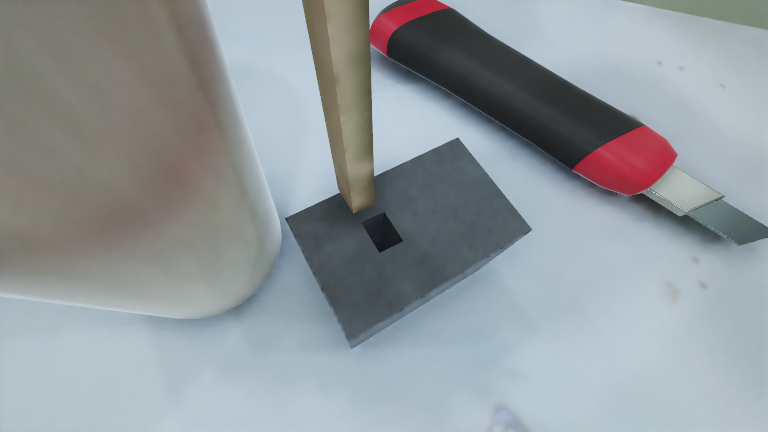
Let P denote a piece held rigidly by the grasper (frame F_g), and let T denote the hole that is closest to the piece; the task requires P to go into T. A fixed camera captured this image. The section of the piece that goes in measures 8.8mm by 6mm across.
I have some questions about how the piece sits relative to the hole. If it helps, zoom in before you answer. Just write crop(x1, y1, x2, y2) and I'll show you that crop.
crop(260, 100, 450, 290)
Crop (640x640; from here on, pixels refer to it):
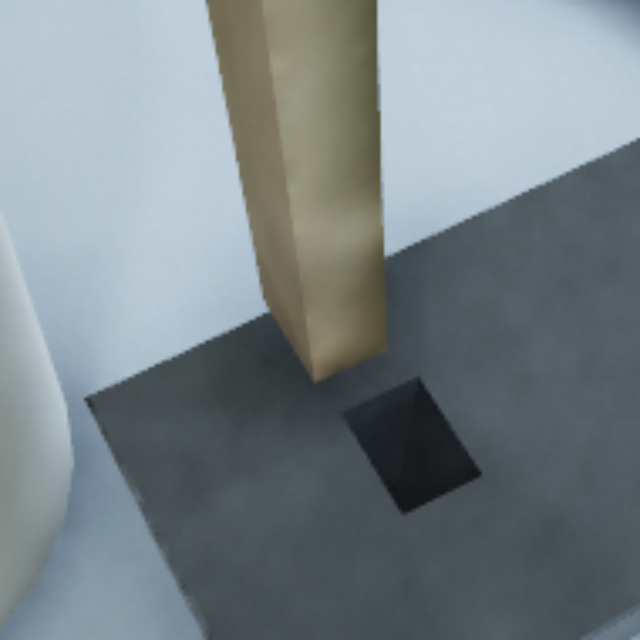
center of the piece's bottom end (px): x=324, y=325
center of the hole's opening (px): x=411, y=443
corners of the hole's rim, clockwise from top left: x=340, y=413, x=417, y=373, x=482, y=475, x=404, y=518
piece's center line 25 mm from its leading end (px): x=296, y=72
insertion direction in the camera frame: [-0.08, 0.41, 0.91]
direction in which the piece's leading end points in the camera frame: [-0.01, 0.52, 0.86]
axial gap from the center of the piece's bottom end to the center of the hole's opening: 5 mm
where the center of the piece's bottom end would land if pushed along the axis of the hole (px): x=324, y=355

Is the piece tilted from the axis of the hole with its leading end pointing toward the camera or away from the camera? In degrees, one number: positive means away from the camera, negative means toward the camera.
-7

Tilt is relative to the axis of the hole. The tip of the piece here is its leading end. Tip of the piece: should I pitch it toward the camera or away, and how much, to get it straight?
Away, 7°

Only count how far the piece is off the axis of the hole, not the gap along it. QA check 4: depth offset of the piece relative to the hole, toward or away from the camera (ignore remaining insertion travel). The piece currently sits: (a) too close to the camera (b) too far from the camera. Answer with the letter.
b

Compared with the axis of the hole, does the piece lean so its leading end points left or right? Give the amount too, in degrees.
right, 5°

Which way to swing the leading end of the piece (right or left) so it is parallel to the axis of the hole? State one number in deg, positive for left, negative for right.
5
